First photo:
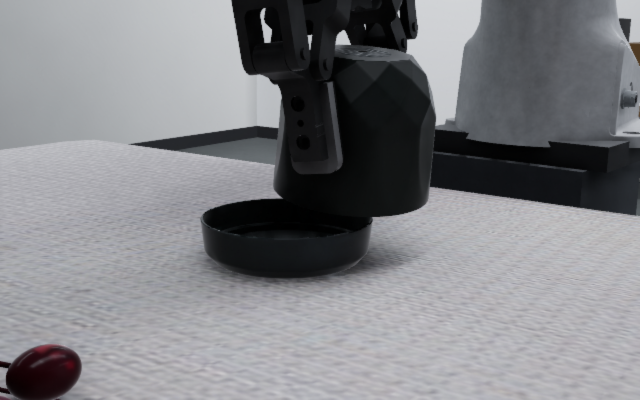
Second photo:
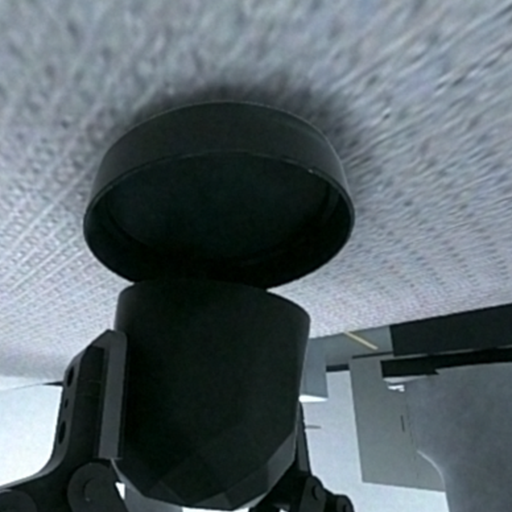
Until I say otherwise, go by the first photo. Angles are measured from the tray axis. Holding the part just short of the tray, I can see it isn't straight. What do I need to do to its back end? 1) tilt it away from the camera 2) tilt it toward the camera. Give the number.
1
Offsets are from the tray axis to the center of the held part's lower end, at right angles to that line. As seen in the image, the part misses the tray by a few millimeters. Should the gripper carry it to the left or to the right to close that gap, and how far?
To the left, 30 mm
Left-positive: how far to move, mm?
30 mm
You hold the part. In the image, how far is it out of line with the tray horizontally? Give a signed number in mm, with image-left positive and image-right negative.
-30 mm
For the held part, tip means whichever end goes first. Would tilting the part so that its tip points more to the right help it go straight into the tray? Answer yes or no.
yes
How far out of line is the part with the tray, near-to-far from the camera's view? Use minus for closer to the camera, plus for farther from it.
+6 mm
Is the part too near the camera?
No
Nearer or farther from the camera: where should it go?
nearer
